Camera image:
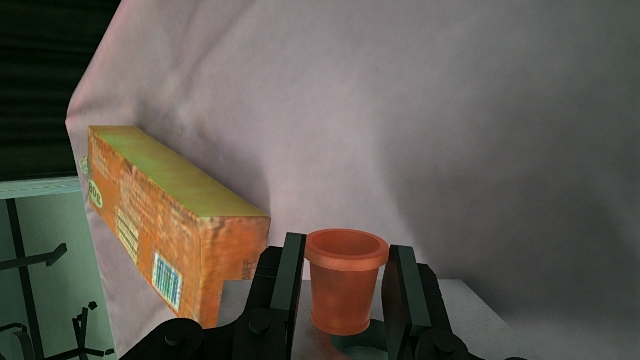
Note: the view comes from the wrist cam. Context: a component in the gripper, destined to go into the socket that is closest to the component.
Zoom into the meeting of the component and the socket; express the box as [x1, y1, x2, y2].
[240, 100, 500, 360]
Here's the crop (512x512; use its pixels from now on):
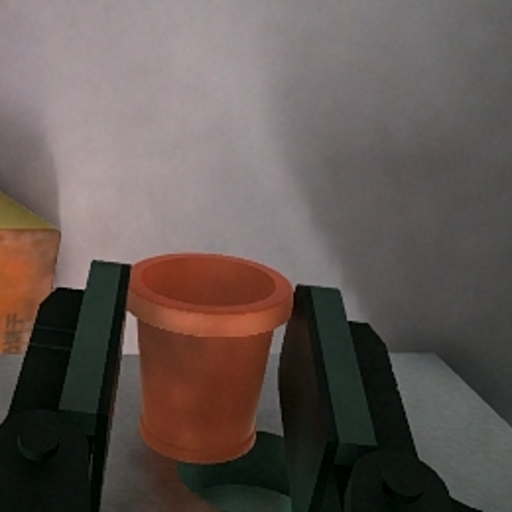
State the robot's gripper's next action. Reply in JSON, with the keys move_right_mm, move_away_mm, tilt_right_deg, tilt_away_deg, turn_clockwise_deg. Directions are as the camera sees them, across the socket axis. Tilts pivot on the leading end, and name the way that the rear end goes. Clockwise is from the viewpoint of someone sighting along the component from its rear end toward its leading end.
{"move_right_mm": 10.6, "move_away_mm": -6.8, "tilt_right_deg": 0, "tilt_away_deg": 1, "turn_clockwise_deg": 0}
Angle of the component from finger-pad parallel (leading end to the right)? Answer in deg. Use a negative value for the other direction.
4
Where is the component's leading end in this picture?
(197, 432)
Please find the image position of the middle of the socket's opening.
(254, 469)
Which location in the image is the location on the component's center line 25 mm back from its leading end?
(206, 304)
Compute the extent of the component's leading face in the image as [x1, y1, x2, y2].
[139, 403, 255, 465]
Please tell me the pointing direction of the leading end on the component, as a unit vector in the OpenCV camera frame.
[-0.05, 0.97, 0.22]
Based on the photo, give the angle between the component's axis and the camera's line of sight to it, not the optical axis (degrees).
60°
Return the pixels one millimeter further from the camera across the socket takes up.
3.2
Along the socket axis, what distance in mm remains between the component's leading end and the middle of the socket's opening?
2 mm
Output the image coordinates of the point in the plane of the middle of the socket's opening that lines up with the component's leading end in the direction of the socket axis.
(196, 441)
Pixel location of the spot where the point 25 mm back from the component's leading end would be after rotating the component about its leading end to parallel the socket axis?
(207, 303)
